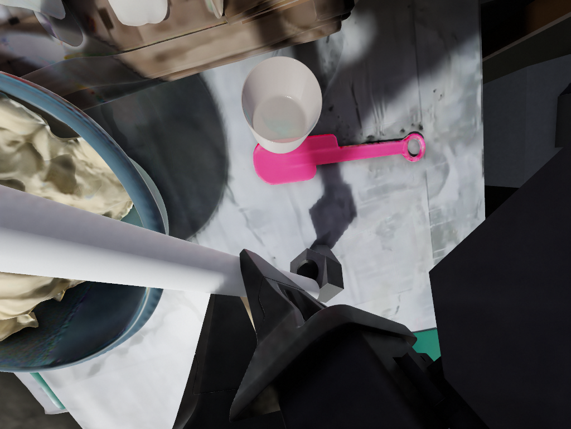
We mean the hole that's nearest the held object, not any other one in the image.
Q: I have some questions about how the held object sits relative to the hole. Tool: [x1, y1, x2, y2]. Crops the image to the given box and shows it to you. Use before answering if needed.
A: [260, 230, 380, 350]
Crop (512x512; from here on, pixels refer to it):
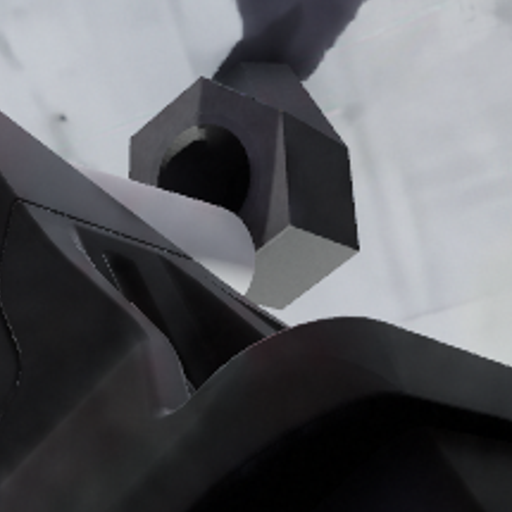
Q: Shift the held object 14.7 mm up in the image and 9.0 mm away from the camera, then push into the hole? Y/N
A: No. Tilt the held object's rear end 2 degrees away from the camera, pivoting on its leading end. Then make that move, and guide it straight in.
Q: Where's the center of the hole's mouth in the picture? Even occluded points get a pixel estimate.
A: [202, 177]
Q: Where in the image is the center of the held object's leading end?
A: [210, 258]
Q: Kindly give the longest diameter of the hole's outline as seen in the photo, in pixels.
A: 111 px
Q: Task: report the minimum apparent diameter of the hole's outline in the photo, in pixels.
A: 91 px
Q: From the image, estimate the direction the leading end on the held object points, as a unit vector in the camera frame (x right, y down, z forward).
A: [0.58, 0.39, 0.72]
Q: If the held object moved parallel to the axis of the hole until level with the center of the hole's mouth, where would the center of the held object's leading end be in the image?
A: [218, 260]
